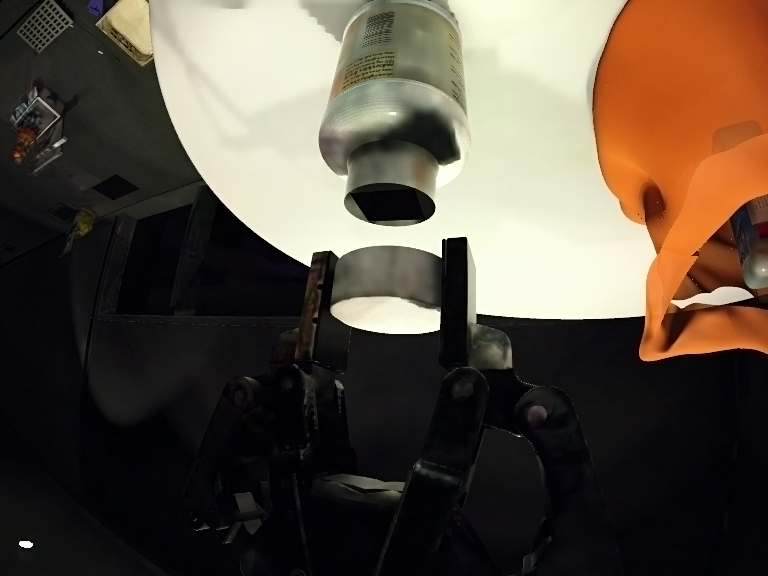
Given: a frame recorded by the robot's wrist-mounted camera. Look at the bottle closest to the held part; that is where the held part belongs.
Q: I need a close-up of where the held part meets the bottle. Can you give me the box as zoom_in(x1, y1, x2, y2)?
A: zoom_in(290, 190, 500, 400)
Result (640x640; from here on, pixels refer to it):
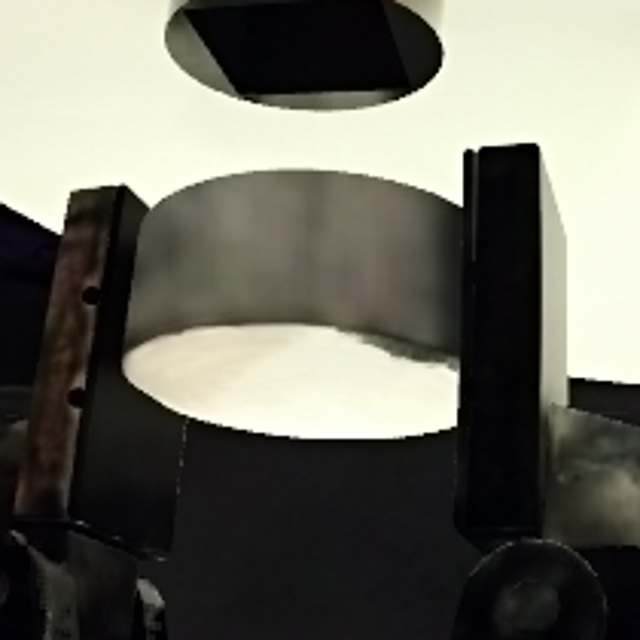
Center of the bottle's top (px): [303, 52]
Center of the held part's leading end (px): [319, 255]
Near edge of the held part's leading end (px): [328, 170]
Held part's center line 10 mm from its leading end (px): [312, 342]
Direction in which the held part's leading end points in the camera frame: [0.08, -0.93, 0.37]
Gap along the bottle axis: 21.4 mm
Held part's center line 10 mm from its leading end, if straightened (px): [312, 345]
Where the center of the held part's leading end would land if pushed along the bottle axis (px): [332, 78]
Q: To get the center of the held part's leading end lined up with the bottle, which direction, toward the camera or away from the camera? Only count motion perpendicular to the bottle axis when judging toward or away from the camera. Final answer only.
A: Toward
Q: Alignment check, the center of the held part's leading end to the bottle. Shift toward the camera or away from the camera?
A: Toward
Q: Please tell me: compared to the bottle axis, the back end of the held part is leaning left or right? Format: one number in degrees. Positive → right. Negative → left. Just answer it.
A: 0
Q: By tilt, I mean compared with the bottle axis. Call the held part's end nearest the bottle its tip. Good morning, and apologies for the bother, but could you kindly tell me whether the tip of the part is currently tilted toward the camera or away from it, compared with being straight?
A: Away
